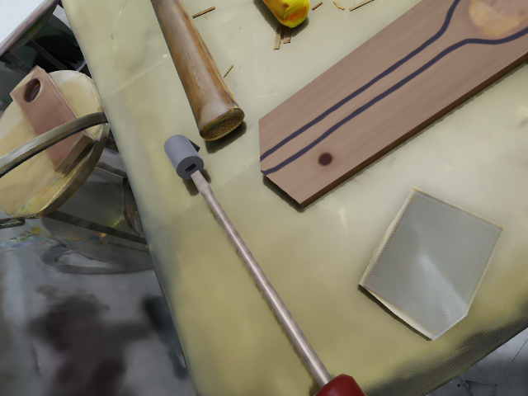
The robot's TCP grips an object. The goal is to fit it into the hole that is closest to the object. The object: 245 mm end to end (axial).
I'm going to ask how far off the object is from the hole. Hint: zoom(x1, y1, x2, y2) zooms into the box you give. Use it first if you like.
zoom(150, 130, 250, 230)
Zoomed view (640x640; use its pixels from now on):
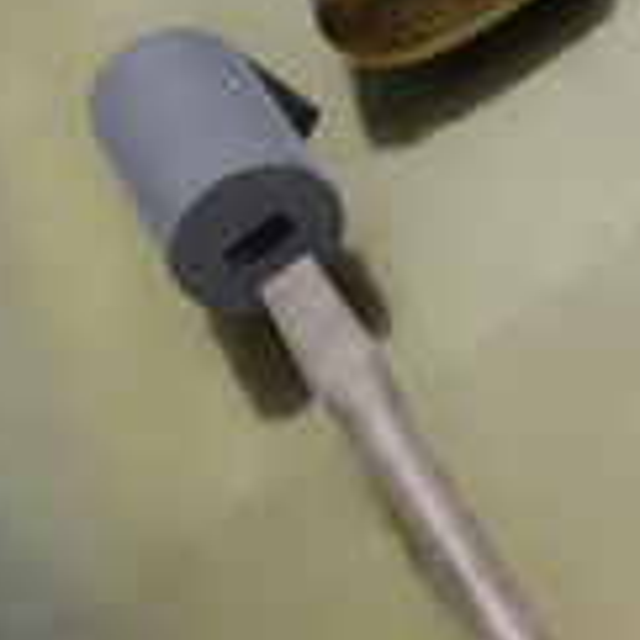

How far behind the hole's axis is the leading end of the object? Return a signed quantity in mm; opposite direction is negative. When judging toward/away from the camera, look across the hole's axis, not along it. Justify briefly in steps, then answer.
Leading end at [286, 274], hole at [259, 241]
Gap along the axis ≈ 9.4 mm
Pushed straight in, it lands at [256, 227]
Its miss has a component of 13.7 px toward the viewer
Scale that way ≈ 6.89 px/mm
Offset = 13.7 / 6.89 = 2.0 mm
Answer: -2.0

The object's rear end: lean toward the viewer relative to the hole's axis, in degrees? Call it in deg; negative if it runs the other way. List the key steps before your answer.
Leading end at [286, 274]
50 mm back along its center line: [470, 569]
If it were straight, that would be at [473, 574]
The difference has a component of 5.5 px toward the viewer
At about 6.57 px/mm, that's 5.5 / 6.57 = 0.8 mm
Its rear end leans asin(0.8 / 50) = 1° that way, so its leading end points away from the viewer
Answer: 1

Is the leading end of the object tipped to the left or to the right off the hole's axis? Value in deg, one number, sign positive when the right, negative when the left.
0

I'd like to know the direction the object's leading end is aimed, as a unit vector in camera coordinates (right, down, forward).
[-0.50, -0.61, 0.62]

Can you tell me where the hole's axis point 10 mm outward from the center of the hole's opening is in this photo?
[291, 291]
